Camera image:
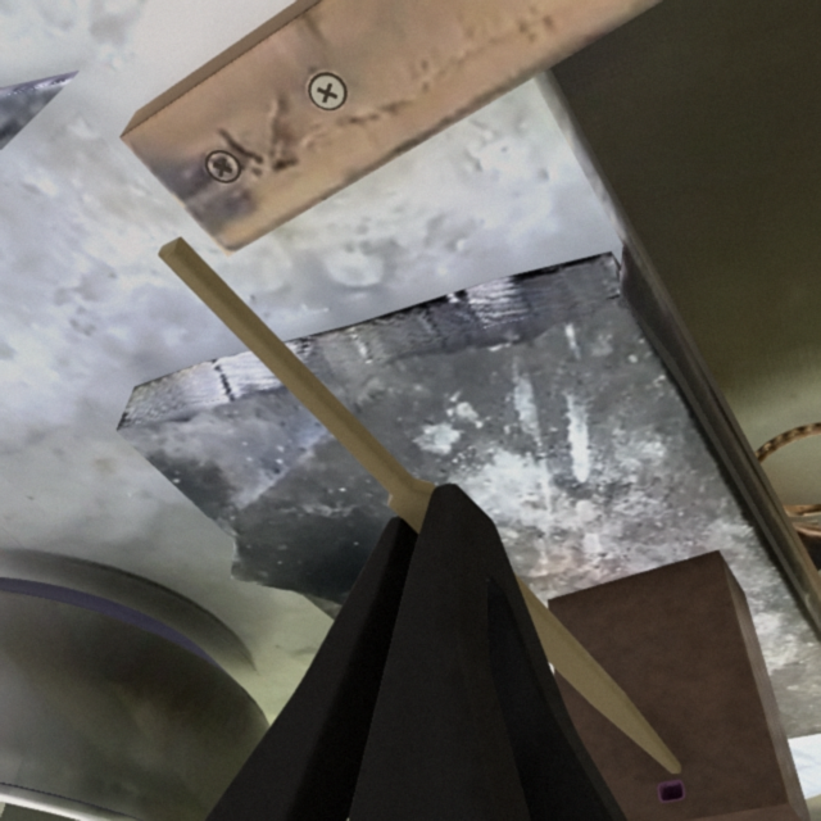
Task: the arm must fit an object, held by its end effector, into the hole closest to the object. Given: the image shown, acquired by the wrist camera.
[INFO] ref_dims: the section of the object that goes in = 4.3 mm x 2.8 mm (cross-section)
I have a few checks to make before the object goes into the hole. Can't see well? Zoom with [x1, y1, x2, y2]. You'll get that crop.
[600, 691, 730, 821]
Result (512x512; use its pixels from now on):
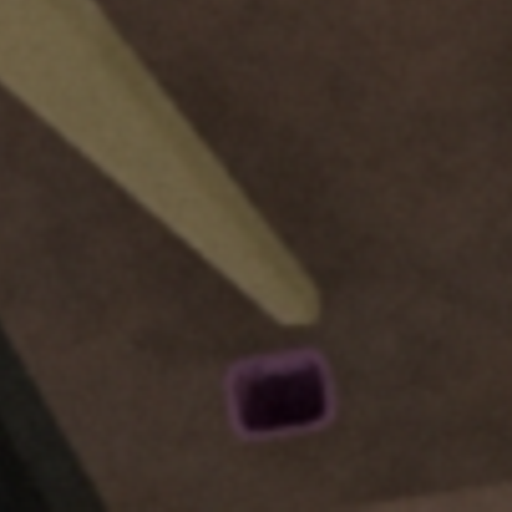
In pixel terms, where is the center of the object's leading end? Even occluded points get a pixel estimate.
[298, 304]
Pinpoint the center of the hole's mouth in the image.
[279, 393]
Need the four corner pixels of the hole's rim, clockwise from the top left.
[230, 368], [317, 352], [330, 420], [241, 435]
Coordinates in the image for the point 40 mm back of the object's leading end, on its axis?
[44, 42]
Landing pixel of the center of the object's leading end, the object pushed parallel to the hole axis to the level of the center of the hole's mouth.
[331, 339]
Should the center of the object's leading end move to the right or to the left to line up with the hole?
left
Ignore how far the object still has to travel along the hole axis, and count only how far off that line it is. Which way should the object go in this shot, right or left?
It should go left.
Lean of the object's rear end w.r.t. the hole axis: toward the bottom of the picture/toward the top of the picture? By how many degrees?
down, 1°
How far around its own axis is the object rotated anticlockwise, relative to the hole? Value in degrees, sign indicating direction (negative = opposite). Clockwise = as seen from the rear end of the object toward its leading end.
-7
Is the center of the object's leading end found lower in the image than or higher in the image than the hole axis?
higher
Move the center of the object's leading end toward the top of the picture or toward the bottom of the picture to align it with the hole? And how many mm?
down, 2.5 mm
